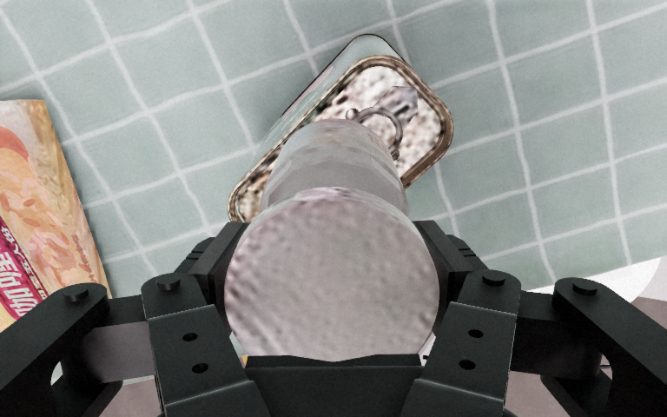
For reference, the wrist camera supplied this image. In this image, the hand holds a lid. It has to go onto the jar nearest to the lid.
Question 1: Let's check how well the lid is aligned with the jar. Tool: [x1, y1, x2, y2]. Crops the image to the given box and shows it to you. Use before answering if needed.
[110, 27, 500, 417]
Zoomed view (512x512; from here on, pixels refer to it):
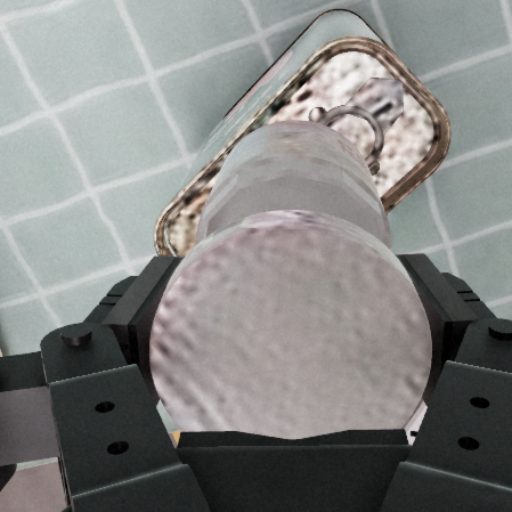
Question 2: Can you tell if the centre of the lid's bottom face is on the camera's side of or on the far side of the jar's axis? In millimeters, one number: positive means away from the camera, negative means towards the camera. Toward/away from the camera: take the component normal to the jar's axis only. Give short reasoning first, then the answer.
Leading end at (290, 334), jar at (292, 264)
Gap along the axis ≈ 27.5 mm
Pushed straight on, it lands at (292, 271)
Its miss has a component of 7.8 px away from the camera
Scale that way ≈ 3.62 px/mm
Offset = 7.8 / 3.62 = 2.2 mm
Answer: 2.2
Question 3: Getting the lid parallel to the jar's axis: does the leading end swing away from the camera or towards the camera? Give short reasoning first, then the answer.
Leading end at (290, 334)
10 mm back along its center line: (290, 359)
If it were straight, that would be at (289, 363)
The difference has a component of 4.2 px towards the camera
At about 4.26 px/mm, that's 4.2 / 4.26 = 1.0 mm
Its tail end leans asin(1.0 / 10) = 6° that way, so its leading end points away from the camera
Answer: towards
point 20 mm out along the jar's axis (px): (291, 307)
